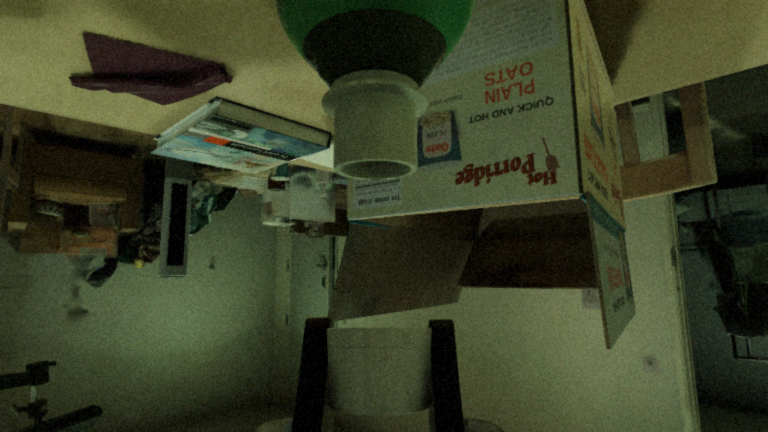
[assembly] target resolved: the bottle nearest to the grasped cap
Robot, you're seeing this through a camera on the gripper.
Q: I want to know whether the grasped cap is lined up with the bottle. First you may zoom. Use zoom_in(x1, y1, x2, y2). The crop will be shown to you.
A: zoom_in(250, 82, 600, 432)
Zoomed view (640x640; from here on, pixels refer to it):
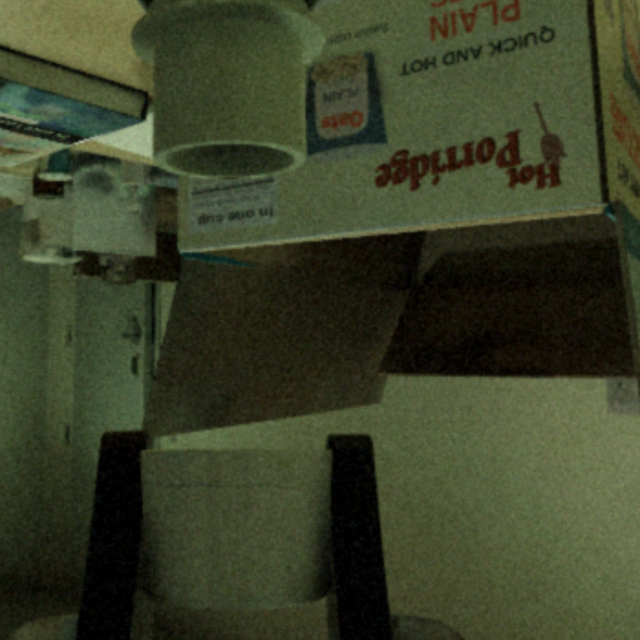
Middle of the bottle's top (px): (229, 162)
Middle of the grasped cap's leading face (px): (236, 449)
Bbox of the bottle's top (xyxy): [153, 141, 306, 179]
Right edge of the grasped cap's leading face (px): (332, 449)
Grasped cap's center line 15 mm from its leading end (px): (236, 550)
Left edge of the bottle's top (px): (152, 162)
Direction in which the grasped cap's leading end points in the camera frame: [0.00, -0.96, 0.26]
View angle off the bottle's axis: 75.5°
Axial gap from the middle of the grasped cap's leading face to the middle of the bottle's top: 46.3 mm
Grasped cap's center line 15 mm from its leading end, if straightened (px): (237, 547)
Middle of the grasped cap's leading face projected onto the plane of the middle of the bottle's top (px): (234, 166)
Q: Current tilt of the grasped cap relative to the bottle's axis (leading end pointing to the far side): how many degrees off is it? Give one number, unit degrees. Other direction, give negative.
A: 7.3
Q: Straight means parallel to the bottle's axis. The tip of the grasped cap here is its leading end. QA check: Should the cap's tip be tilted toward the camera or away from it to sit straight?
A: The tip should be tilted 7.3° toward the camera.
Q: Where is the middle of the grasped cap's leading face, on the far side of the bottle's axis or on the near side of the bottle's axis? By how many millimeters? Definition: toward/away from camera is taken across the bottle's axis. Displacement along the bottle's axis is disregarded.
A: 3.2 mm to the far side
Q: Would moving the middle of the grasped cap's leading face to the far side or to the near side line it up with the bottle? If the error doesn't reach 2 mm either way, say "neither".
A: Near side
